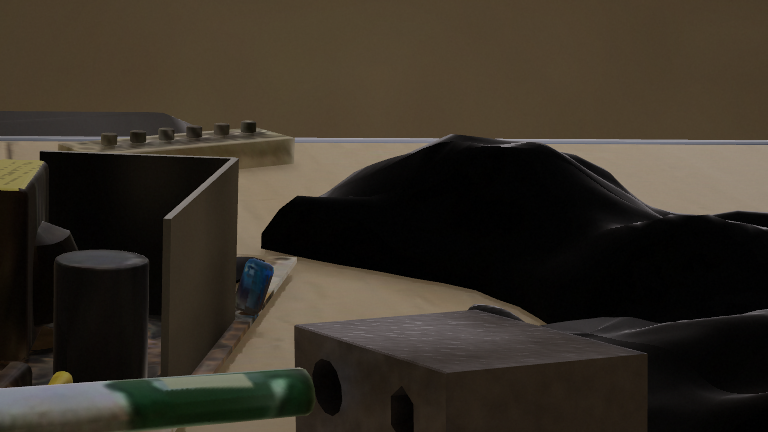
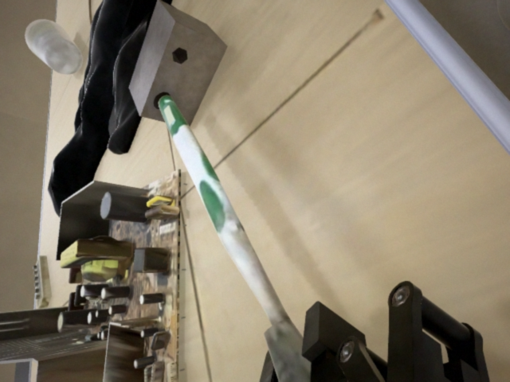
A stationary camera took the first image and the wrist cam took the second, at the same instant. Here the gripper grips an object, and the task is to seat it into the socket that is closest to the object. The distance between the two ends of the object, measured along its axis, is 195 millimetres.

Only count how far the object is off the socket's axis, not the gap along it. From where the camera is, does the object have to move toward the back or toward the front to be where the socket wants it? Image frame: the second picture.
back
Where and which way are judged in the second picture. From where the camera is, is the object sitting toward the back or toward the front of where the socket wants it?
front
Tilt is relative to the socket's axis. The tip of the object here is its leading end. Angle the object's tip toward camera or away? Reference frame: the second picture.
toward
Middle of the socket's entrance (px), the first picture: [327, 387]
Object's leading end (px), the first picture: [304, 391]
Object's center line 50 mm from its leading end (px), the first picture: [58, 412]
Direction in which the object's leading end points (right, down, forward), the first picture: [0.88, -0.04, 0.47]
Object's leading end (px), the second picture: [165, 102]
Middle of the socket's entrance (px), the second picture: [162, 100]
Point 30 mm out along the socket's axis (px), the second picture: [174, 125]
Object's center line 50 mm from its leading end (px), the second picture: [187, 144]
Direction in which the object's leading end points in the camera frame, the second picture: [-0.43, -0.66, 0.61]
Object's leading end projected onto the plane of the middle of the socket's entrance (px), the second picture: [163, 97]
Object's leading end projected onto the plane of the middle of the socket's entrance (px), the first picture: [332, 388]
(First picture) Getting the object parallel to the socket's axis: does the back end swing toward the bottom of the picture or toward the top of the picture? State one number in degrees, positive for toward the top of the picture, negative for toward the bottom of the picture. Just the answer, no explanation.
-1
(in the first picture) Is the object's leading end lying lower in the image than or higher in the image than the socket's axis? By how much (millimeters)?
0 mm
